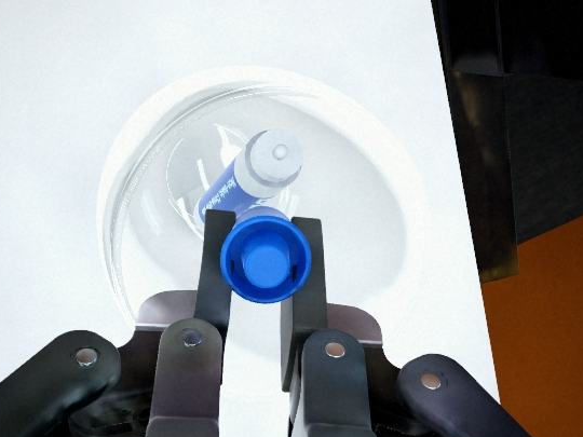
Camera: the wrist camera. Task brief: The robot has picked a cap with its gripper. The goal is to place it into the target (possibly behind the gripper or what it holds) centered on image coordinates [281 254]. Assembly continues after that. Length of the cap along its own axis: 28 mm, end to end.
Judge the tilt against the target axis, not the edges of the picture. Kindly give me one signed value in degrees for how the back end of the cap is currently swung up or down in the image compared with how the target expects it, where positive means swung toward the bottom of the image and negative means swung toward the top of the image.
-3°

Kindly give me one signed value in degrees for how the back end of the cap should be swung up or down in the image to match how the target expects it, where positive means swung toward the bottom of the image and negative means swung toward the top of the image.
+3°

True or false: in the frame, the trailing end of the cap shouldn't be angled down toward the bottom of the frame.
False

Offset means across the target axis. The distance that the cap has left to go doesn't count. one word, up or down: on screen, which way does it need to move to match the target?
down

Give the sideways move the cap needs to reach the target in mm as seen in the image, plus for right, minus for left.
+5.5 mm

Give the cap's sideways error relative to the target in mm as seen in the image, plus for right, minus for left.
-5.5 mm

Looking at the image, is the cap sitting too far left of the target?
Yes

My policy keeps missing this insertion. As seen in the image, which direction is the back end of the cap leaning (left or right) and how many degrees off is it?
Left, 10 degrees

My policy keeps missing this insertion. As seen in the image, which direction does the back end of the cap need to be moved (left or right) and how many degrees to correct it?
Right, 10 degrees
